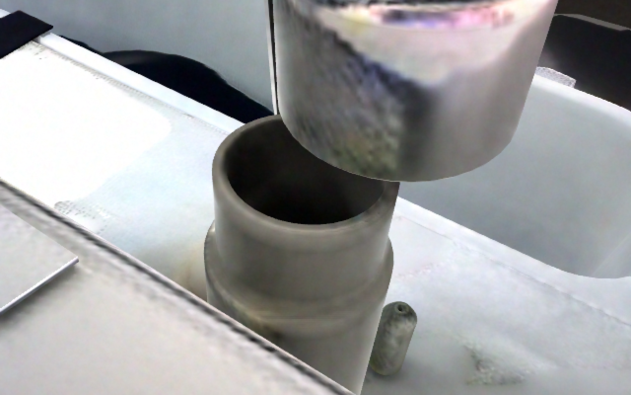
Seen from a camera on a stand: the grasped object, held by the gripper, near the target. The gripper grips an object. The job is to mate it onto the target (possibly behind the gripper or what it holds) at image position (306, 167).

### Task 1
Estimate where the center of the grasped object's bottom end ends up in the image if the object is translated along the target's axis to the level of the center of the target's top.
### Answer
x=383, y=161
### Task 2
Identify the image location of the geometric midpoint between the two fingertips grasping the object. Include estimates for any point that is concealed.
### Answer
x=338, y=114
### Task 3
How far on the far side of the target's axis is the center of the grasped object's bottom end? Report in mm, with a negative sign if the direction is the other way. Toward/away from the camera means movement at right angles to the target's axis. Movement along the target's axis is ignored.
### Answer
+7.6
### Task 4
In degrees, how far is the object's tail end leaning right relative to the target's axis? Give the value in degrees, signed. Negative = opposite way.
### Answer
-4
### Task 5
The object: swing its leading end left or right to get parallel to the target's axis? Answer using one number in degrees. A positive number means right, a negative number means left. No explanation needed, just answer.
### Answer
-4
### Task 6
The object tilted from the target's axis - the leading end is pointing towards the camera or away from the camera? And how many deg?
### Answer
4 deg away
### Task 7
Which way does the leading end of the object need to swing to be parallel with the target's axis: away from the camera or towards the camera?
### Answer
towards
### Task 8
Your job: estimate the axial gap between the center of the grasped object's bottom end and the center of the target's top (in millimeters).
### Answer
21.3
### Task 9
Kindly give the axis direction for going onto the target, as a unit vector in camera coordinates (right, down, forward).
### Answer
[-0.08, 0.73, 0.68]
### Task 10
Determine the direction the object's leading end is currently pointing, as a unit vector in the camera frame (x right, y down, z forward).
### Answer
[-0.01, 0.69, 0.72]
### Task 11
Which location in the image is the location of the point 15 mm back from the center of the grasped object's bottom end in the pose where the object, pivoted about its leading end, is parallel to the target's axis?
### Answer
x=406, y=50
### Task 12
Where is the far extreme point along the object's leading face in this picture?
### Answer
x=399, y=38
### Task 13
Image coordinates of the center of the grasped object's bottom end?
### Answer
x=396, y=100
